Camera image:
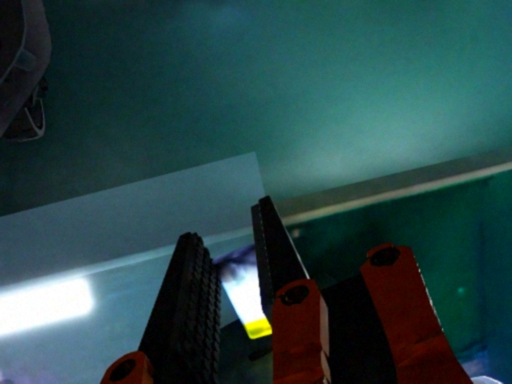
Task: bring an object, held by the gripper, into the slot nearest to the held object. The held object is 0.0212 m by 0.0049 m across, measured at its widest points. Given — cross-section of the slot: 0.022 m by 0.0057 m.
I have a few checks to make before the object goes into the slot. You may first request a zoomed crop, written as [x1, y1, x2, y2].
[200, 204, 380, 384]
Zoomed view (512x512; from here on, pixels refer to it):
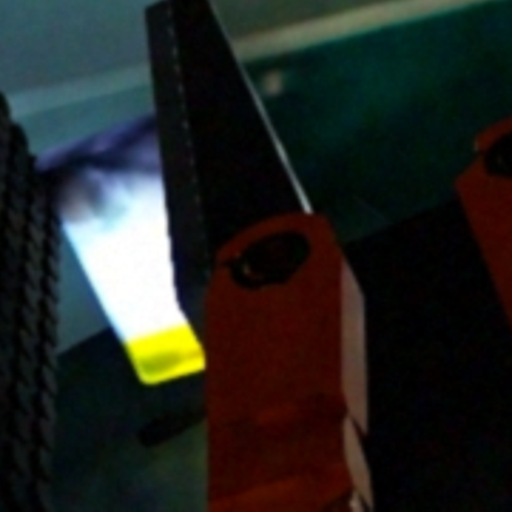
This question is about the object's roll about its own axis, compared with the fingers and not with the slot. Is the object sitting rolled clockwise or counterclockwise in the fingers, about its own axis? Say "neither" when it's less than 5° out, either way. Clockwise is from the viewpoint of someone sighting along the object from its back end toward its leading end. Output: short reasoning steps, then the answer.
Across its leading end, its midline runs from (146, 381) to (295, 339)
Square in the fingers, that would run from (143, 392) to (296, 328)
So it's rolled about 14° clockwise
Answer: clockwise
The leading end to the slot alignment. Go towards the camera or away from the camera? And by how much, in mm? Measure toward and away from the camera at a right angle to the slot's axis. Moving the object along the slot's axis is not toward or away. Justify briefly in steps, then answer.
Leading end at (219, 360), slot at (215, 398)
Gap along the axis ≈ 5.8 mm
Pushed straight in, it lands at (237, 397)
Its miss has a component of 8.7 px towards the camera
Scale that way ≈ 4.29 px/mm
Offset = 8.7 / 4.29 = 2.0 mm
Answer: away, 2.0 mm
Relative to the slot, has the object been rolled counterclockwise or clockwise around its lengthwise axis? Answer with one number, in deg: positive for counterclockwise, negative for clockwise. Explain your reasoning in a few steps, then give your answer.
Across its leading end, its midline runs from (146, 381) to (295, 339)
Matched to the slot, that would run from (146, 403) to (291, 318)
So it's rolled about 30° clockwise
Answer: -30
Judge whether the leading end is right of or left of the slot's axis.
right
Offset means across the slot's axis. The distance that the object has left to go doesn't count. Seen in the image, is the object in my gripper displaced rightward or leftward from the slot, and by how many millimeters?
Rightward, 2.5 mm
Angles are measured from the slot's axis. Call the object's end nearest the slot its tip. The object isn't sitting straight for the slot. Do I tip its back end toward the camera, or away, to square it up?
Toward
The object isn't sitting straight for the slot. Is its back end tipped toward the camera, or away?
Away
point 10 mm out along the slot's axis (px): (185, 334)
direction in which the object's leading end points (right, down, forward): [0.43, 0.89, 0.18]
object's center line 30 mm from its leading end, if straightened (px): (123, 156)
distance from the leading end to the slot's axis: 3.2 mm
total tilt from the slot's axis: 4°
